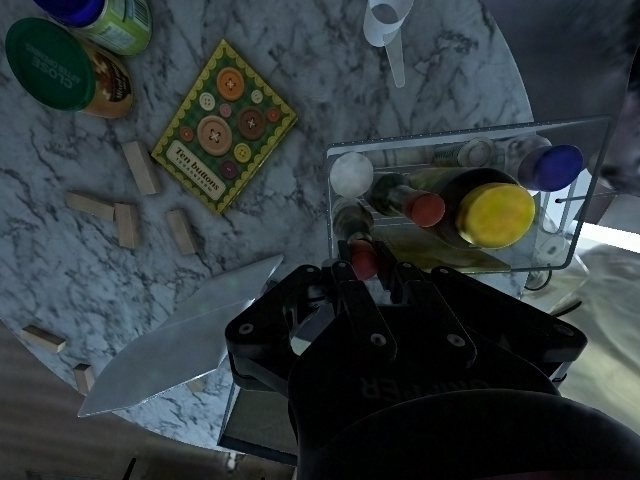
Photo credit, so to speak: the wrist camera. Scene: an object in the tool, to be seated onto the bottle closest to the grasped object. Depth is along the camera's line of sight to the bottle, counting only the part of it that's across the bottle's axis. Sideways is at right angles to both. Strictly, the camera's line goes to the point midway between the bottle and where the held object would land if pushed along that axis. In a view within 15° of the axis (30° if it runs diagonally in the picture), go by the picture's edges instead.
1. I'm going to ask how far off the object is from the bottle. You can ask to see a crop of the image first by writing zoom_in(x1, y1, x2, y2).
zoom_in(320, 210, 420, 310)
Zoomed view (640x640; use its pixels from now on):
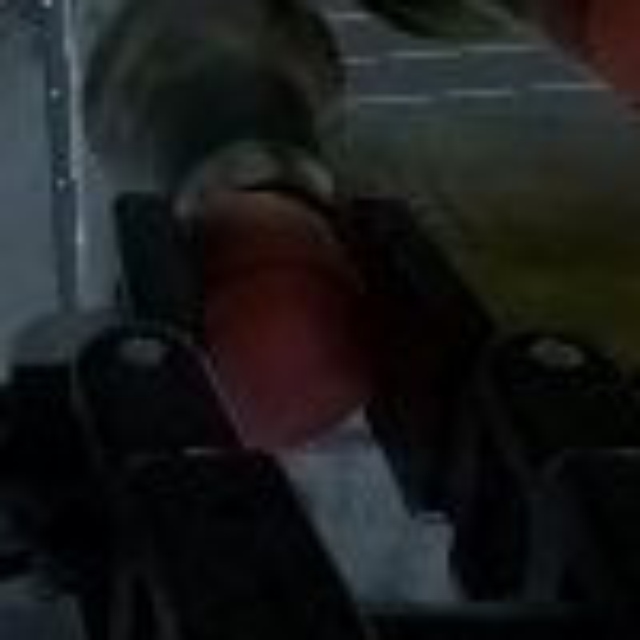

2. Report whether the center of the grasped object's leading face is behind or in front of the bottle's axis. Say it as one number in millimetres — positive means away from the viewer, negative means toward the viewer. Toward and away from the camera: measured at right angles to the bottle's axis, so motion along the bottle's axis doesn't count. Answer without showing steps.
0.4

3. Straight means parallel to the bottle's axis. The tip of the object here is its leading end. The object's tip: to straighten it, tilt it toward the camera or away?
Away, by 6°.

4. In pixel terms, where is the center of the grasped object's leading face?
(244, 282)

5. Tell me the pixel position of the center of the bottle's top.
(272, 261)

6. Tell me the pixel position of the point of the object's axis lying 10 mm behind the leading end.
(256, 322)

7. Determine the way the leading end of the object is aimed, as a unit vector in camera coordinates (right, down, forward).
[0.01, -0.41, 0.91]

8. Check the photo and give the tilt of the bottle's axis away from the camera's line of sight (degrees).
23

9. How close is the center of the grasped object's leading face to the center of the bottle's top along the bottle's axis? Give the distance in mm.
2.8 mm

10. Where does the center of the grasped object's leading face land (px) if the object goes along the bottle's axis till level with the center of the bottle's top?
(241, 274)

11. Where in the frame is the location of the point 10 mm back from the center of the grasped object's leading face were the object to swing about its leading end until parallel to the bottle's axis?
(254, 314)

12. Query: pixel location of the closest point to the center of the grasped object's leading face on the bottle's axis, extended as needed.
(275, 269)
